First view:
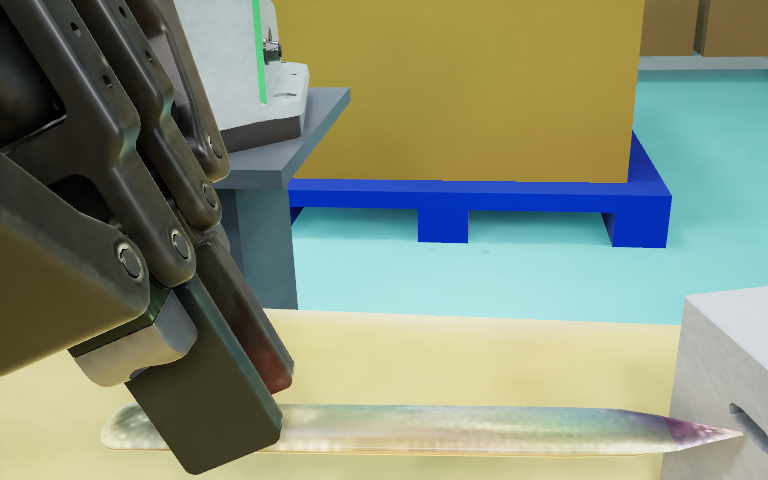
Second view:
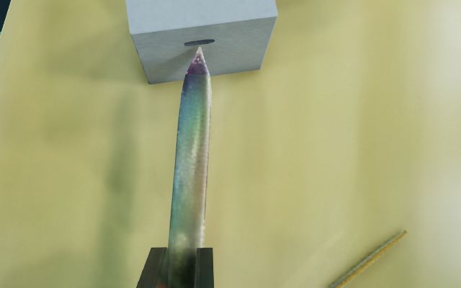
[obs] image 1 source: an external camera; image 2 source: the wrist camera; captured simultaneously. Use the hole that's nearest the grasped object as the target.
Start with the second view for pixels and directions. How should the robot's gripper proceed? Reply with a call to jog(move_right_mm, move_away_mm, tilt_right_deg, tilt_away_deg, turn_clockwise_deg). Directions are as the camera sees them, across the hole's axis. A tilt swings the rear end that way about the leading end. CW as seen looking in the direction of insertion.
jog(0.0, -1.0, 13, 1, 0)
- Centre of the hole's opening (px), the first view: (750, 428)
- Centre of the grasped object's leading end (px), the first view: (742, 433)
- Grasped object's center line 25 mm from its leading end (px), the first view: (619, 431)
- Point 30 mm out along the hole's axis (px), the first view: (613, 447)
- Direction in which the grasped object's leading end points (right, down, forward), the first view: [1.00, 0.00, -0.06]
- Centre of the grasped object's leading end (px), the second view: (199, 46)
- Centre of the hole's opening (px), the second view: (199, 42)
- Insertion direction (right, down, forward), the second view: [-0.17, -0.96, 0.22]
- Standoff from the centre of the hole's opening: 2 mm
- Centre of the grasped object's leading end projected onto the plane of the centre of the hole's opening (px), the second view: (199, 43)
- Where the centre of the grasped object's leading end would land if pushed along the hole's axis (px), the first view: (750, 432)
